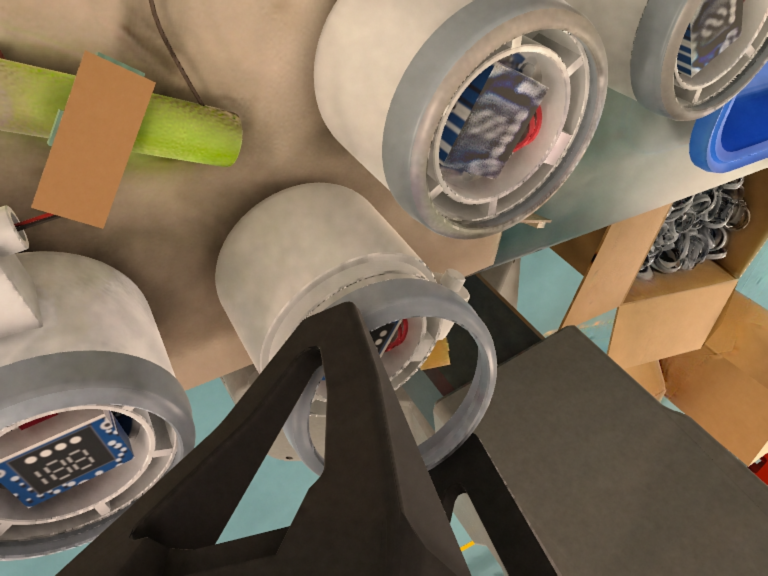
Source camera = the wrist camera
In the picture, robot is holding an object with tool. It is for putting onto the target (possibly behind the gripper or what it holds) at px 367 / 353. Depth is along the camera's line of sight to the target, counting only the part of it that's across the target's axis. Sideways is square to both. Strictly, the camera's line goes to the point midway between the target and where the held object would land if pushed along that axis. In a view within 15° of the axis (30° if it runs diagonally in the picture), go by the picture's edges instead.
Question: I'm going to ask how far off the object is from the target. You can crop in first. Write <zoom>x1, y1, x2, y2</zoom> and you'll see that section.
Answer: <zoom>240, 200, 550, 510</zoom>
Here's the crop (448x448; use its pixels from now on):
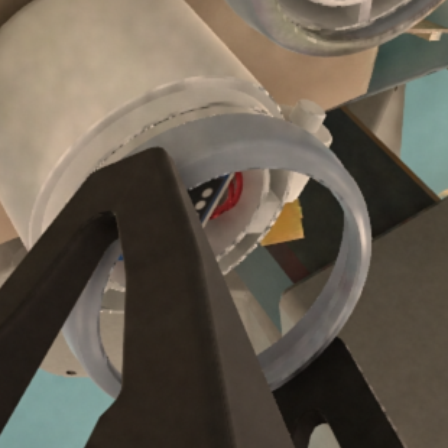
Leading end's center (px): [211, 259]
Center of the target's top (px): [184, 221]
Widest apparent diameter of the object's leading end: 324 px
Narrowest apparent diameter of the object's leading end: 244 px
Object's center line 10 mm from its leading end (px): [233, 289]
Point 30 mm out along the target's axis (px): [267, 337]
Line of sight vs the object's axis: 41 degrees
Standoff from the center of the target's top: 10.8 mm
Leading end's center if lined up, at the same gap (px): [212, 259]
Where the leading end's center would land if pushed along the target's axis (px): [183, 220]

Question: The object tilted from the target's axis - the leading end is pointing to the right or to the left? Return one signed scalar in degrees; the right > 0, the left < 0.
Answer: 0

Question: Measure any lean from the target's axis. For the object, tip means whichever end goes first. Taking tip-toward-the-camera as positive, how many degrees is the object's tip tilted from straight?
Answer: -16 degrees

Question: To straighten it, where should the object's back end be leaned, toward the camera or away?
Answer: It should be leaned away from the camera.
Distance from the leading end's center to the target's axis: 0.4 mm
